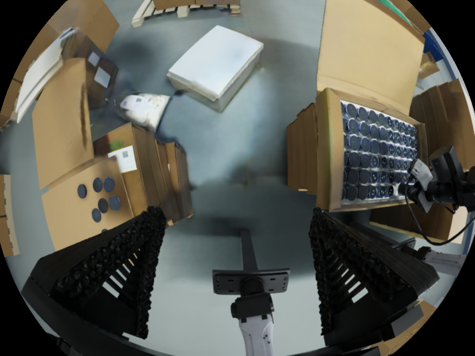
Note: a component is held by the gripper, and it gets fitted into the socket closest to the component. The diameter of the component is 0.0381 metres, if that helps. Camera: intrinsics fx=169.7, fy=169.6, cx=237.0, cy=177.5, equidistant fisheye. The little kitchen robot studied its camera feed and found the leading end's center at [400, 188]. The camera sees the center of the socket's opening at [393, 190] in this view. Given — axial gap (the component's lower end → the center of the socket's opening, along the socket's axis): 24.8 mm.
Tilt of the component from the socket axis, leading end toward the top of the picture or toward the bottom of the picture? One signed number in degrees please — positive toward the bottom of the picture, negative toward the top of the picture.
-6
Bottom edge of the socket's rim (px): [392, 196]
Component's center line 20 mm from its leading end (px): [405, 189]
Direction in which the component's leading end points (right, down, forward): [0.02, -0.17, 0.99]
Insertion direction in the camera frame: [-0.01, -0.07, 1.00]
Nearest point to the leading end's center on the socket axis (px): [399, 191]
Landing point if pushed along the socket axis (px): [395, 187]
